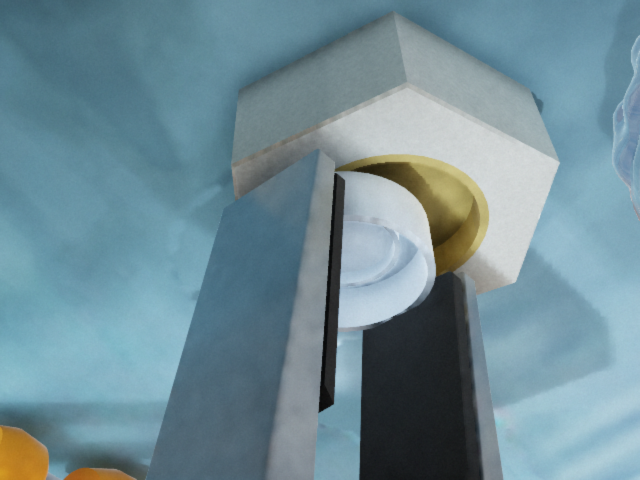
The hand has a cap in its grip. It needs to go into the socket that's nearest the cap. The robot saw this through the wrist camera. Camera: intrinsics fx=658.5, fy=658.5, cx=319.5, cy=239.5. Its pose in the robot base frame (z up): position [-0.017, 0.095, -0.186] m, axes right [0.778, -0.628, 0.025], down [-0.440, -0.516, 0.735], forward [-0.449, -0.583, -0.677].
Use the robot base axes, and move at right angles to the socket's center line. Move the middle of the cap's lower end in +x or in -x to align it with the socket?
+x
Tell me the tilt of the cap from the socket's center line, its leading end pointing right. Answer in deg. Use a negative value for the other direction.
1.1
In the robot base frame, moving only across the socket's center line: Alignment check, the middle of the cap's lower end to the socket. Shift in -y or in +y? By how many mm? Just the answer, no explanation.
-y, 6.3 mm
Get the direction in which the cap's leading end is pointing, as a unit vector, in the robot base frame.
[0.01, -0.02, -1.00]
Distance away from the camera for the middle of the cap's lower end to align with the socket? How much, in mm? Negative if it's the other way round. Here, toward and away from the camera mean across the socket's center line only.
1.7
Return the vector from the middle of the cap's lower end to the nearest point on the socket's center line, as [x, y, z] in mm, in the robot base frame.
[6.9, -6.3, 0.0]
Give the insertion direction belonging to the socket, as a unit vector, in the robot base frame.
[0.00, 0.00, -1.00]
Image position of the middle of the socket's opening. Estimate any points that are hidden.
x=388, y=231
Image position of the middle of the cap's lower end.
x=342, y=232
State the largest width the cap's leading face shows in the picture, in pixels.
171 px
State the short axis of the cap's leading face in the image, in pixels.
118 px
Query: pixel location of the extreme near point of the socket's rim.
x=384, y=162
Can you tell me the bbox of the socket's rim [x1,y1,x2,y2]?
[297, 161, 479, 287]
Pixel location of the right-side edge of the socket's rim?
x=480, y=222
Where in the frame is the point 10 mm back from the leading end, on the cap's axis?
x=343, y=270
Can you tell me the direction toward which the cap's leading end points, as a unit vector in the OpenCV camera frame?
[-0.01, -0.73, 0.68]
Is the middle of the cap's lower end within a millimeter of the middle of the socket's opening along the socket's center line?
Yes
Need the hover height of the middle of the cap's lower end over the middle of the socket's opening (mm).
0.7 mm
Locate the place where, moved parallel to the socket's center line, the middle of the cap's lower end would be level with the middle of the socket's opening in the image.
x=342, y=229
